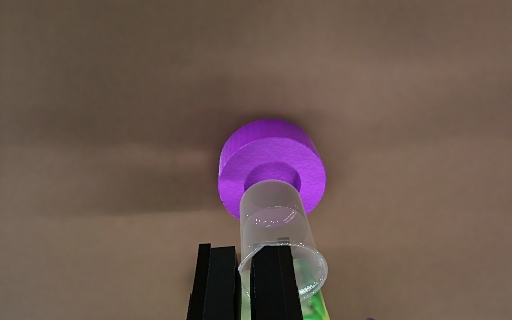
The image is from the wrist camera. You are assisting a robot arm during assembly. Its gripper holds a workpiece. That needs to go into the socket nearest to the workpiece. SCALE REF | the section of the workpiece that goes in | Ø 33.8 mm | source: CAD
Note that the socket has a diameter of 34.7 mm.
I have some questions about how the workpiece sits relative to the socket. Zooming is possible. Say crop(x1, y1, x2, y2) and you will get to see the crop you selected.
crop(190, 130, 340, 280)
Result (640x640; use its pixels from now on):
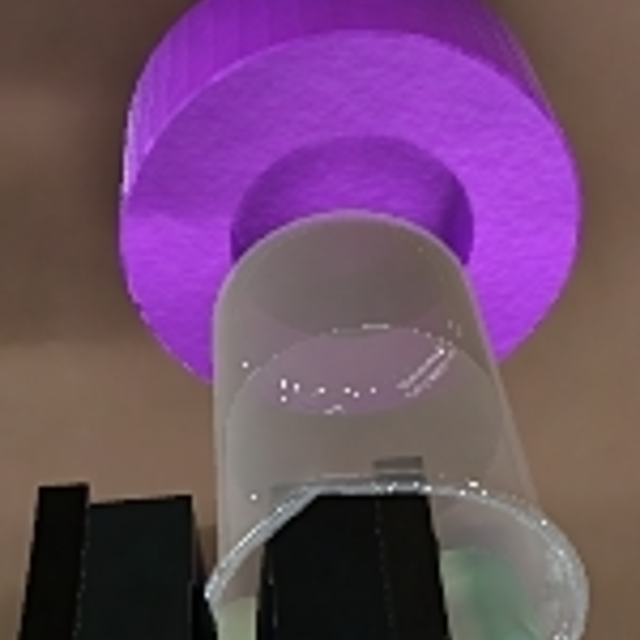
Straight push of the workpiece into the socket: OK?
Not yet. Move the workpiece 2.9 mm right and 2.4 mm farther from the camera. Then slide it straight in.
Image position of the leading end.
(342, 307)
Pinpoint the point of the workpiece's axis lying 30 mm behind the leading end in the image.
(369, 475)
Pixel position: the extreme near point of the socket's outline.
(335, 136)
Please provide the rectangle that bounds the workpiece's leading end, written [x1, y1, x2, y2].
[218, 204, 465, 402]
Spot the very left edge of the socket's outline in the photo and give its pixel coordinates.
(231, 261)
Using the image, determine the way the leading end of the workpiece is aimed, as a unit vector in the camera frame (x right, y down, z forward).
[-0.06, -0.50, 0.86]
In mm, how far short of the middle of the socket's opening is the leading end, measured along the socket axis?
17.7 mm
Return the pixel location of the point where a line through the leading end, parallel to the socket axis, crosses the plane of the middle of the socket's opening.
(329, 230)
